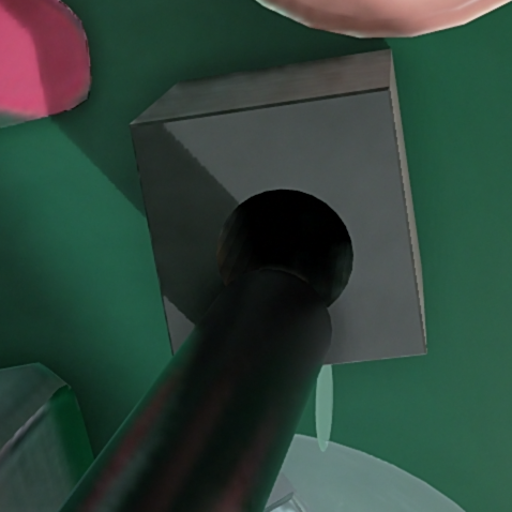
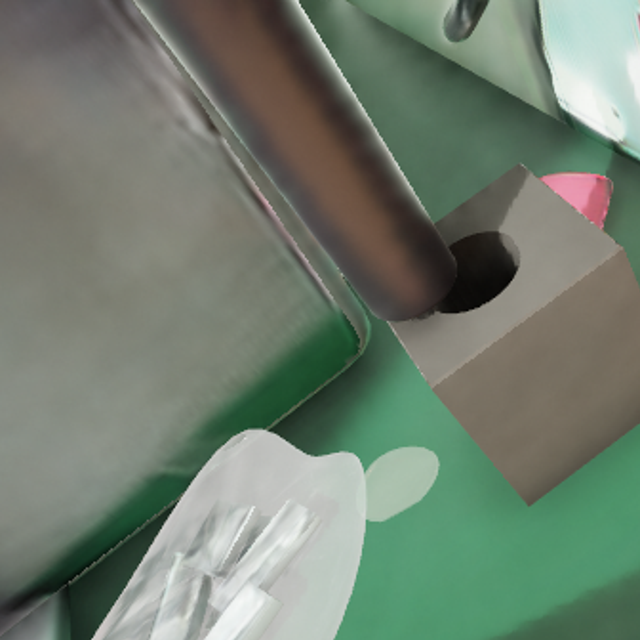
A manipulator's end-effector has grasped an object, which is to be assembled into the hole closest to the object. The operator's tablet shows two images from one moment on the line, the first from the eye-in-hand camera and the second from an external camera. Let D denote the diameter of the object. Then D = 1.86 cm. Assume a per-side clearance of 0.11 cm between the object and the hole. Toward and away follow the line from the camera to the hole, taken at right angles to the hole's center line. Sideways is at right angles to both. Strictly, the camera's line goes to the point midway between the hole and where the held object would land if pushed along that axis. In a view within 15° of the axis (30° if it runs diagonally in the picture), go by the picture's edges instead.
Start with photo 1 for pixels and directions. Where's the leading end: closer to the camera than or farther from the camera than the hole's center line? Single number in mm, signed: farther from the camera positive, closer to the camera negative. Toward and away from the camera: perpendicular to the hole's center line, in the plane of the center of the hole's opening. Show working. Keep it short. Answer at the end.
Photo 1: leading end at [272, 326], hole at [284, 255]
Photo 2: leading end at [415, 288], hole at [470, 271]
Let g be the gap along the axis, d the offset away from photo 1's camera, and s the offset to the right in photo 1
s ≈ 1.3 mm
In photo 1 it looks 10.7 mm out along the axis: 0.29 g + 0.96 d - 0.01 s = 10.7
In photo 2 it looks 2.8 mm out along the axis: 0.79 g + 0.2 d - 0.58 s = 2.8
Solving: g = 1.8 mm, d = 10.6 mm
Answer: 10.6

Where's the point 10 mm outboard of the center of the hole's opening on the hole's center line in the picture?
[278, 275]

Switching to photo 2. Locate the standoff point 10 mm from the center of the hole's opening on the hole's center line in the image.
[446, 233]

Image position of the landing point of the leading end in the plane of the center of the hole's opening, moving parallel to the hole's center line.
[419, 294]

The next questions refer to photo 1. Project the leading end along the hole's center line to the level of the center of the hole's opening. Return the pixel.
[273, 322]
